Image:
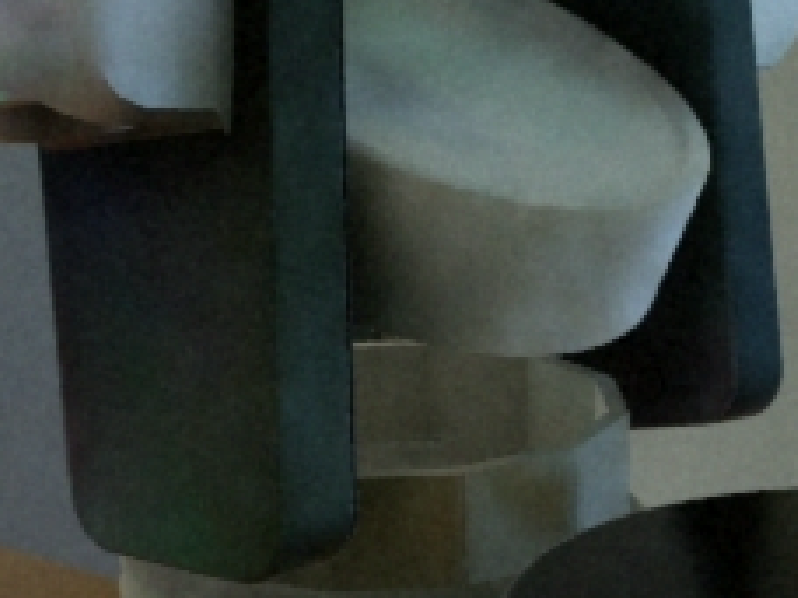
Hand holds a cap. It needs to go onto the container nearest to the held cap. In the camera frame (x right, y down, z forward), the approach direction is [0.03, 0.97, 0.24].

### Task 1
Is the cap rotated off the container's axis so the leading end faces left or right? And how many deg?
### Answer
Left, 20 deg

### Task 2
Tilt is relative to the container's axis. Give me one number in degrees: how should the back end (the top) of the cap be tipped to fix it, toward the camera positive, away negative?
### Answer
-15°

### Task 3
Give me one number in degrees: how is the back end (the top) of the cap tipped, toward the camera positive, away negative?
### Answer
+15°

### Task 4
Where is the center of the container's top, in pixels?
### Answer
[384, 401]

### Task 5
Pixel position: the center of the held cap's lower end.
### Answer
[381, 195]

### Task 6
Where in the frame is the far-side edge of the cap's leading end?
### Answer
[400, 87]

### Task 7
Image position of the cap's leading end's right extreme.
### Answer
[650, 275]

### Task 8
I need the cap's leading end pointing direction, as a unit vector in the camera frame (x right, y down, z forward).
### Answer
[-0.31, 0.83, 0.46]

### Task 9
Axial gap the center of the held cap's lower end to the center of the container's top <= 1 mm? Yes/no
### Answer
No

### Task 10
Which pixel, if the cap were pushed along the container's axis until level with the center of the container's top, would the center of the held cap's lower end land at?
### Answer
[387, 401]

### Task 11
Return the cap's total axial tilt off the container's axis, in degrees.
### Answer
25 deg
